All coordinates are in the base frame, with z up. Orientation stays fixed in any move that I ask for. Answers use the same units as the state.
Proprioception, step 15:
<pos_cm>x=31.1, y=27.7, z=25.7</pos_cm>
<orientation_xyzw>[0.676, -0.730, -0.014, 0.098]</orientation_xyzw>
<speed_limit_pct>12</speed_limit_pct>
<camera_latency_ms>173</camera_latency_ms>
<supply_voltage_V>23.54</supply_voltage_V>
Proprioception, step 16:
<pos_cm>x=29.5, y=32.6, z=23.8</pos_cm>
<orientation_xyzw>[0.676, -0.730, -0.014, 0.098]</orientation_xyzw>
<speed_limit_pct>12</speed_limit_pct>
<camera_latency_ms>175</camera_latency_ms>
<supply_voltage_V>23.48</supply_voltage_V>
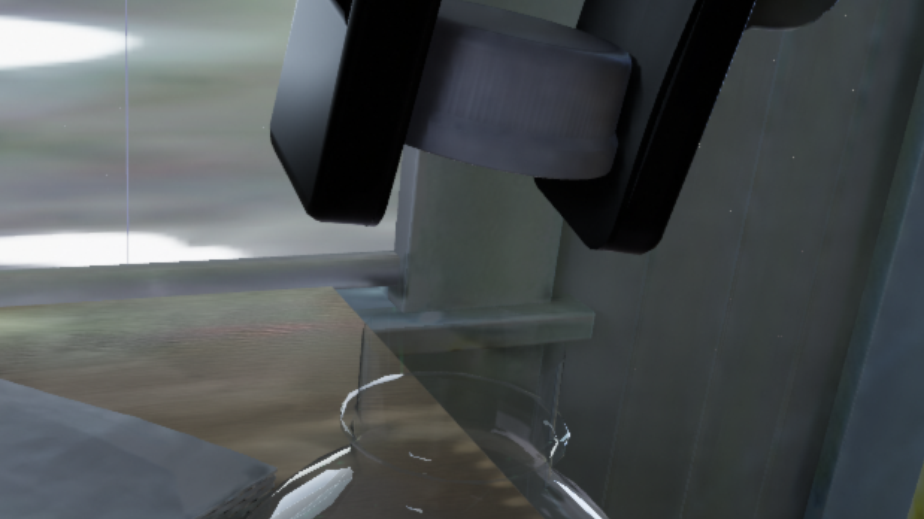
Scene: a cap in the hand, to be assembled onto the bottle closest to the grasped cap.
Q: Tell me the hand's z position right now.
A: 23.8
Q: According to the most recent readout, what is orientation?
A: [0.676, -0.730, -0.014, 0.098]
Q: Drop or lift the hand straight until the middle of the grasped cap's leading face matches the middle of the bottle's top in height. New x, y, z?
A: x=29.5, y=32.6, z=20.4
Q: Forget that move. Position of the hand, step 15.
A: x=31.1, y=27.7, z=25.7
